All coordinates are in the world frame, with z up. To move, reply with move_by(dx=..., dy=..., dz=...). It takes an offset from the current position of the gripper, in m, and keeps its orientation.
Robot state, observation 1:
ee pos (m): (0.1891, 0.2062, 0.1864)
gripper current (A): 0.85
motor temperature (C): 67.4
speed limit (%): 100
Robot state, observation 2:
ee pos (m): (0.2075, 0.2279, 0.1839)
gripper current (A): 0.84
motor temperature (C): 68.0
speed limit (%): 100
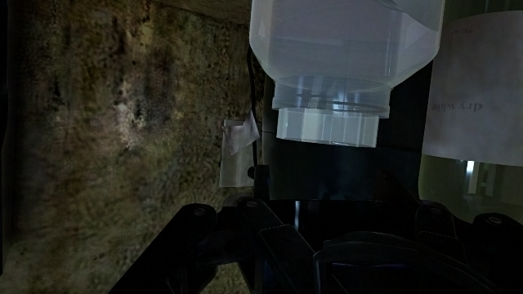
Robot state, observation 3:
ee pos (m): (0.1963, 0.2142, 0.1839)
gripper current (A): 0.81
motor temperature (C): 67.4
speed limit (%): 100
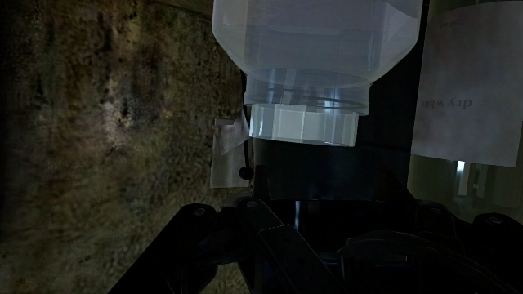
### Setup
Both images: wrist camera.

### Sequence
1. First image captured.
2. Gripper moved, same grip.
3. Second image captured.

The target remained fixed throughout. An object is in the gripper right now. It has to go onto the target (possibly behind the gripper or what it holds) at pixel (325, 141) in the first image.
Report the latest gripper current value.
0.81 A
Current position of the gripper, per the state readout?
(0.1963, 0.2142, 0.1839)
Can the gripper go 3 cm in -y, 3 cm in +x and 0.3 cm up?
move_by(dx=0.0300, dy=-0.0300, dz=0.0030)
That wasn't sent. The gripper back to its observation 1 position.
move_by(dx=-0.0072, dy=-0.0080, dz=0.0025)
